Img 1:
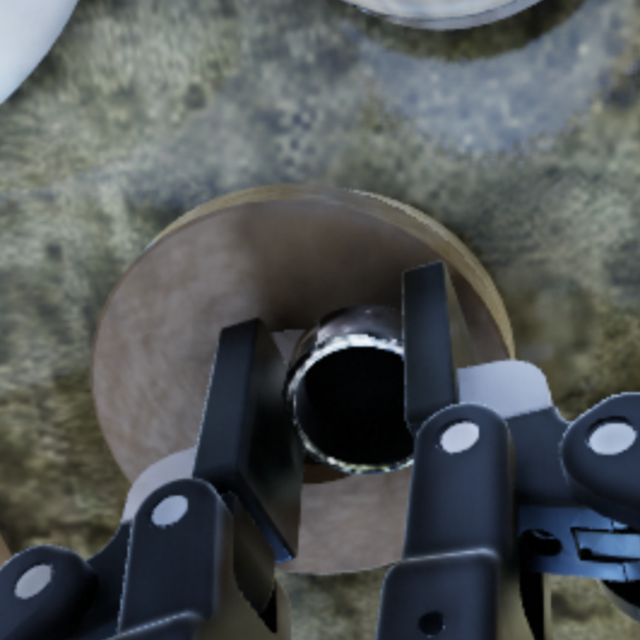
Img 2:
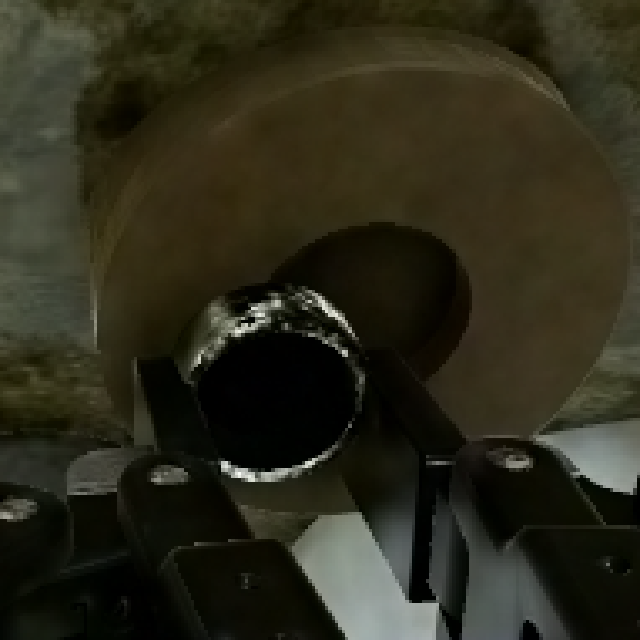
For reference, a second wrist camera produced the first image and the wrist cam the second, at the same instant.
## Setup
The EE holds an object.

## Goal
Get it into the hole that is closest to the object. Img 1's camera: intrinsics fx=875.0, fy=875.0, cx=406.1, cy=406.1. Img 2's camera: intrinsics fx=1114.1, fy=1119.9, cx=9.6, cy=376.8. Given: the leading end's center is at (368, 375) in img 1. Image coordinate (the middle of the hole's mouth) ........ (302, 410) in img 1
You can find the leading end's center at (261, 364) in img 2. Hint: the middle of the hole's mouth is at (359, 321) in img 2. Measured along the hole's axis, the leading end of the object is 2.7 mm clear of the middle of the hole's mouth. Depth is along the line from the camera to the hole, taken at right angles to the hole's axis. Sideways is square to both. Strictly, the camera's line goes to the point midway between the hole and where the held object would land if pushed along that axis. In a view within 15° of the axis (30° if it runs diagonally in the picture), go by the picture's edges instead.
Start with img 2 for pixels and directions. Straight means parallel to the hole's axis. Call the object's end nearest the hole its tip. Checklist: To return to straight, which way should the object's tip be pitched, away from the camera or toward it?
The tip should be pitched 3.3° toward the camera.

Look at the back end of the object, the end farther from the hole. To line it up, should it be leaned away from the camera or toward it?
Away

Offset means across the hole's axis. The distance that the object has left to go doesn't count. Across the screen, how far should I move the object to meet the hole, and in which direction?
15.8 mm to the right

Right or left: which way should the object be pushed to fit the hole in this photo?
It should be pushed to the right.

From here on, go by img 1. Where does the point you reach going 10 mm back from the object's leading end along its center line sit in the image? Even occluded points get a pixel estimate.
(365, 404)

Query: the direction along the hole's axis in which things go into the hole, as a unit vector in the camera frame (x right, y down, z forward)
[0.05, -0.50, 0.87]

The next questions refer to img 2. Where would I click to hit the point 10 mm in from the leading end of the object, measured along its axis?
(273, 400)

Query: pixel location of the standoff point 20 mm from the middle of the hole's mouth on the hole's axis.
(399, 400)

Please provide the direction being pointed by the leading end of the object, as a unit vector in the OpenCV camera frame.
[0.01, -0.53, 0.85]

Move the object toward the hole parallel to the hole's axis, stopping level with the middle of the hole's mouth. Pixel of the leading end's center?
(258, 354)

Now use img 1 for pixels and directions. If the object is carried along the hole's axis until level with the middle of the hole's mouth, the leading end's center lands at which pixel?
(369, 368)
